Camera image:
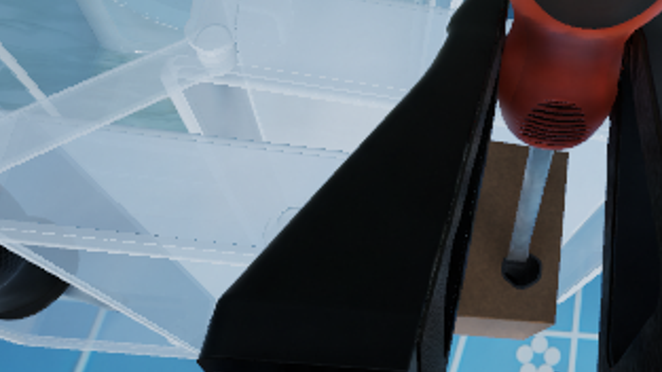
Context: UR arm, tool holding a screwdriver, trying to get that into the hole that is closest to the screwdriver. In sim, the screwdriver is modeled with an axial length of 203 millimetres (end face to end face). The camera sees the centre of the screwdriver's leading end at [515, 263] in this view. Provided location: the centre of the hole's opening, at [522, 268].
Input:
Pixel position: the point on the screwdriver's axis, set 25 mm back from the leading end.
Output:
[521, 235]
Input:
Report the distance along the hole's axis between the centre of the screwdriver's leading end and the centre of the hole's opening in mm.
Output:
Can't tell exactly when looking along the axis: probably 0 to 21 mm. A look from the side would help.
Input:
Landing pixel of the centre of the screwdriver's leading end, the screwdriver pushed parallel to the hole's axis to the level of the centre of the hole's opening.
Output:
[513, 265]
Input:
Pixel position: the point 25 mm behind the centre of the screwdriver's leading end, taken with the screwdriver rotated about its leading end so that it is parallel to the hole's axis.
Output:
[534, 247]
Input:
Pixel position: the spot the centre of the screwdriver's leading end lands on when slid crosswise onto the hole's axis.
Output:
[523, 267]
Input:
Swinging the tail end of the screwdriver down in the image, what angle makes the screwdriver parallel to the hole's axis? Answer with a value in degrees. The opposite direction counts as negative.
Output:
7
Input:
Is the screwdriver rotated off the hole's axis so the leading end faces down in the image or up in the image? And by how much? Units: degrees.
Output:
7° down
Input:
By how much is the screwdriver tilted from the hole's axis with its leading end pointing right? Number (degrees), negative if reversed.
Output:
8
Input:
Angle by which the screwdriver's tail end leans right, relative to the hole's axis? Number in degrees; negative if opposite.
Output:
-8
